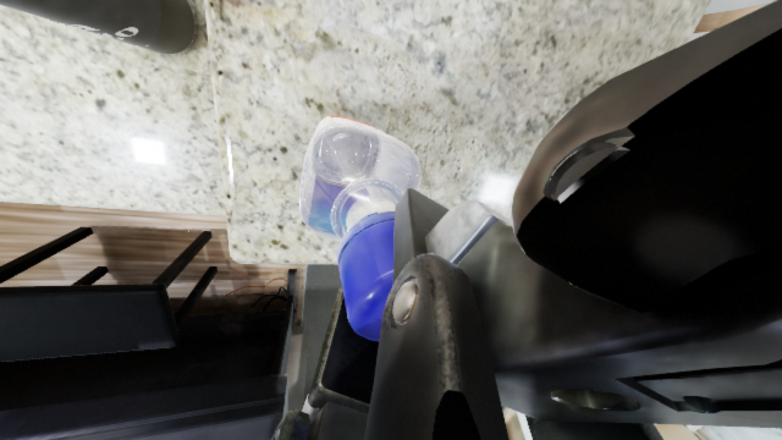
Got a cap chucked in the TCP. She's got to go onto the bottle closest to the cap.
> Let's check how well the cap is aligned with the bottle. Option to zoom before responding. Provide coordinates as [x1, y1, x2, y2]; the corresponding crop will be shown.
[300, 160, 460, 320]
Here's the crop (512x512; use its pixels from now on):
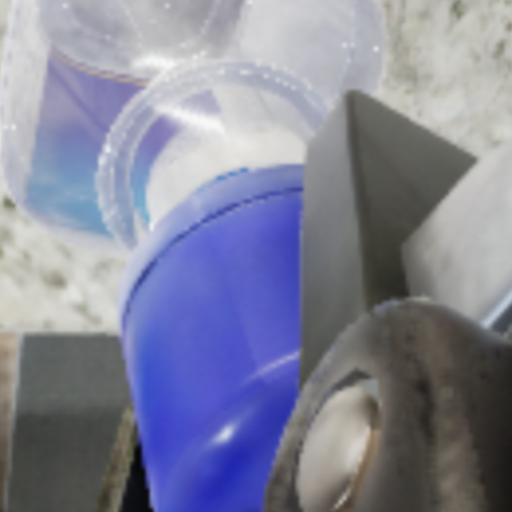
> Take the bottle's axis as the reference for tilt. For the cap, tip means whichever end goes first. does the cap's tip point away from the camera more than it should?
no
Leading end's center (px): (269, 286)
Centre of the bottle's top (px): (259, 256)
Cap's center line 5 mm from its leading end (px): (283, 321)
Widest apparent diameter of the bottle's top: 235 px
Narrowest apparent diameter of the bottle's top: 195 px
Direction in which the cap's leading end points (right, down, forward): [-0.29, -0.58, 0.76]
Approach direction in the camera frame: [-0.24, -0.44, 0.87]
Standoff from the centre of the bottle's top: 5.4 mm
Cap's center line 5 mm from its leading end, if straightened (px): (281, 315)
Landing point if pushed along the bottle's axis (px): (259, 259)
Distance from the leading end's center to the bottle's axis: 0.4 mm
